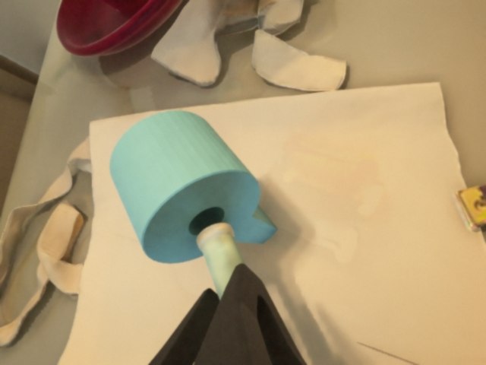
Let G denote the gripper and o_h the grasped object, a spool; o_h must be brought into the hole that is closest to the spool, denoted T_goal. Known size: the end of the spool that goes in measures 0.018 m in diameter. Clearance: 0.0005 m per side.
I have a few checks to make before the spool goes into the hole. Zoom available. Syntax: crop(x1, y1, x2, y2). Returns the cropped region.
crop(170, 200, 270, 300)
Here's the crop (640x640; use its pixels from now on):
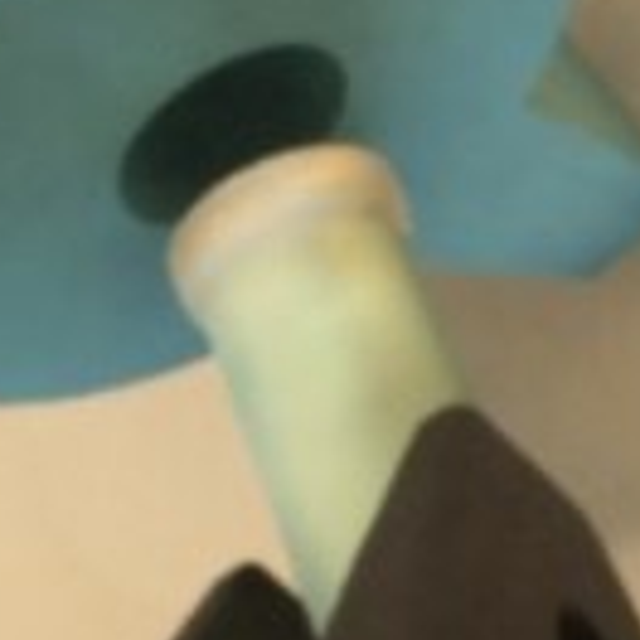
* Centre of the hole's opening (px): [235, 137]
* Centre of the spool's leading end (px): [277, 208]
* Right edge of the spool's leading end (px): [386, 157]
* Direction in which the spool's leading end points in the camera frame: [-0.39, -0.75, 0.54]
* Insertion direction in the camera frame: [-0.52, -0.65, 0.55]
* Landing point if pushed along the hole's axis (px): [255, 173]
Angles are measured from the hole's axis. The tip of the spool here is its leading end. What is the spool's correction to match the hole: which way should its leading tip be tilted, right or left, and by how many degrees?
Left, 9 degrees
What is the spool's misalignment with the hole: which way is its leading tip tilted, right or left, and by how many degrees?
Right, 9 degrees
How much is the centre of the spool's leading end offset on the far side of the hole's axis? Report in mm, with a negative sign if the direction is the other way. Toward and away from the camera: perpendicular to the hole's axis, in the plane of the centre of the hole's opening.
6.1
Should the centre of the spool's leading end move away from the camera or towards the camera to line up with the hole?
Towards
